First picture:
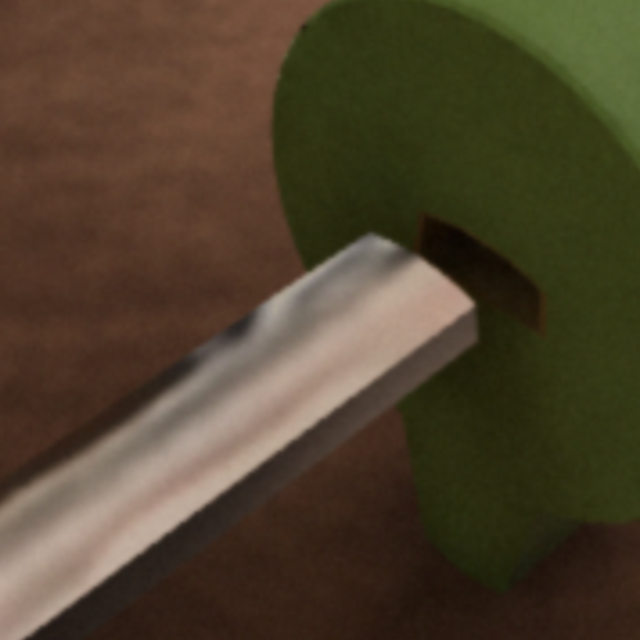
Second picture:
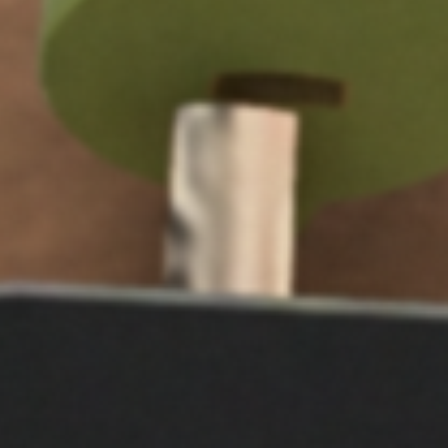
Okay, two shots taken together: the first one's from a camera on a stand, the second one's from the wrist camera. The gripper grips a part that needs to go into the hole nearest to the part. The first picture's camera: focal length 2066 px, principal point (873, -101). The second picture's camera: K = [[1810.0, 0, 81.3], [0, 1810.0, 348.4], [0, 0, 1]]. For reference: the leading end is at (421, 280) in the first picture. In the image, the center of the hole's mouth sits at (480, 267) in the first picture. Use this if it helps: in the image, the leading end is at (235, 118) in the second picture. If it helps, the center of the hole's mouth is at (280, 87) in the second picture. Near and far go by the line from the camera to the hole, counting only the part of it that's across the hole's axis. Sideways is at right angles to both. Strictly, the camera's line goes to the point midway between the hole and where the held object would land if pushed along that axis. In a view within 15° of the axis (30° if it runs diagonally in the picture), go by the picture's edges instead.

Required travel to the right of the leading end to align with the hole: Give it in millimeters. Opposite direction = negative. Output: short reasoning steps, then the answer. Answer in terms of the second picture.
Leading end at (235, 118), hole at (280, 87)
Gap along the axis ≈ 2.3 mm
Pushed straight in, it lands at (236, 99)
Its miss has a component of 43.1 px to the left
Scale that way ≈ 9.58 px/mm
Offset = 43.1 / 9.58 = 4.5 mm
=> 4.5
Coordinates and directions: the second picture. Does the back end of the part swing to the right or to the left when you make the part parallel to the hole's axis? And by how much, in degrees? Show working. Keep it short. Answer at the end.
Leading end at (235, 118)
10 mm back along its center line: (231, 202)
If it were straight, that would be at (232, 201)
The difference has a component of 0.6 px to the left
At about 9.76 px/mm, that's 0.6 / 9.76 = 0.1 mm
Its back end leans asin(0.1 / 10) = 1° that way, so its leading end points to the right
=> Right, 1 degree
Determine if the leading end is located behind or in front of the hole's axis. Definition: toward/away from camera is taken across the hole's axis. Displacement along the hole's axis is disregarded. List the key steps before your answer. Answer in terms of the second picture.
The second picture: leading end at (235, 118), hole at (280, 87)
The first picture: leading end at (421, 280), hole at (480, 267)
Let g be the gap along the axis, d the offset away from the second picture's camera, and s the offset to the right in the second picture
s ≈ -4.5 mm
In the second picture it looks 3.2 mm out along the axis: 0.84 g + 0.54 d + 0.01 s = 3.2
In the first picture it looks -2.0 mm across the axis (down is positive): 0.63 d + 0.78 s = -2.0
Solving: g = 2.3 mm, d = 2.4 mm
=> Behind
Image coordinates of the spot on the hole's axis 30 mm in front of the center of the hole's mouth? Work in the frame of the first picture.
(189, 478)
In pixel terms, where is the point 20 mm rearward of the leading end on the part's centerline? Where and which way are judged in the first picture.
(232, 415)
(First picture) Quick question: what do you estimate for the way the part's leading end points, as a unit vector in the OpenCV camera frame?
[0.57, -0.38, 0.73]
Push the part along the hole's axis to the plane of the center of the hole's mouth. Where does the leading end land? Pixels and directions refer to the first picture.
(441, 266)
